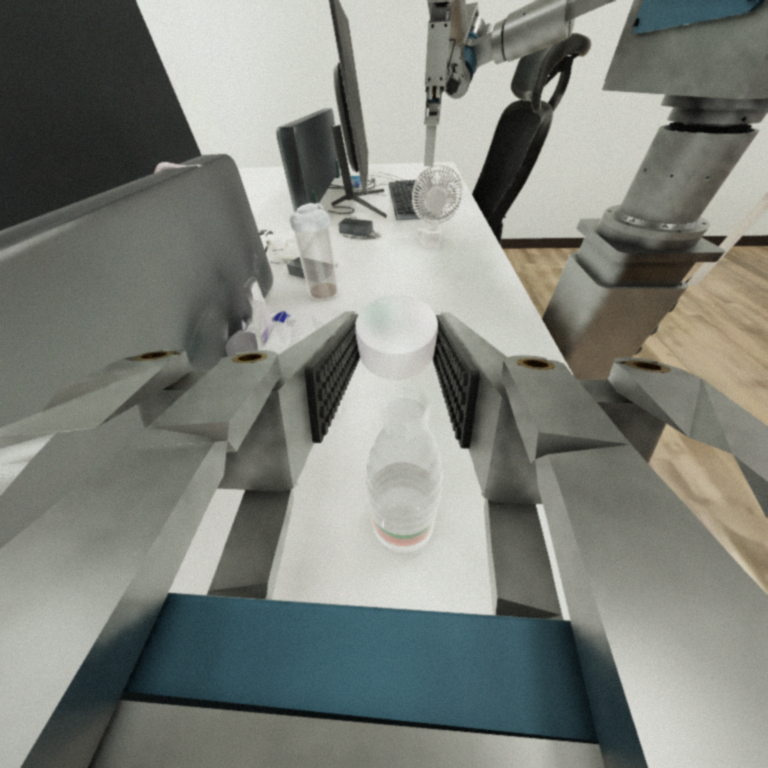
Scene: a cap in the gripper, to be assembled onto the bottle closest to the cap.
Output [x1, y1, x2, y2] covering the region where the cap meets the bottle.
[300, 270, 470, 440]
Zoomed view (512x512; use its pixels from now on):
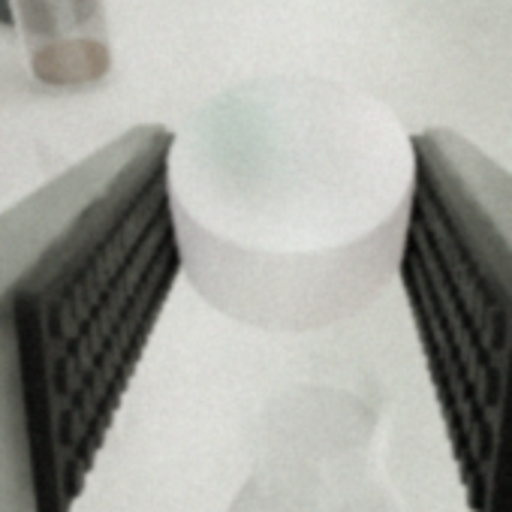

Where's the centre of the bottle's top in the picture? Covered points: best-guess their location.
(315, 401)

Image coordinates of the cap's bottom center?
(290, 245)

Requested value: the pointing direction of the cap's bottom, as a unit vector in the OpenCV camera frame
[0.03, 0.54, 0.84]

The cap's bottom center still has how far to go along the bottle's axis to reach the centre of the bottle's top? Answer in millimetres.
36.6 mm

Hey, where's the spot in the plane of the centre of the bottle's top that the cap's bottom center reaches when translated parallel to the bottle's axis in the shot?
(290, 401)

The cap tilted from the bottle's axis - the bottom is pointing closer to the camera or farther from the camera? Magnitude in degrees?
Farther, 11 degrees
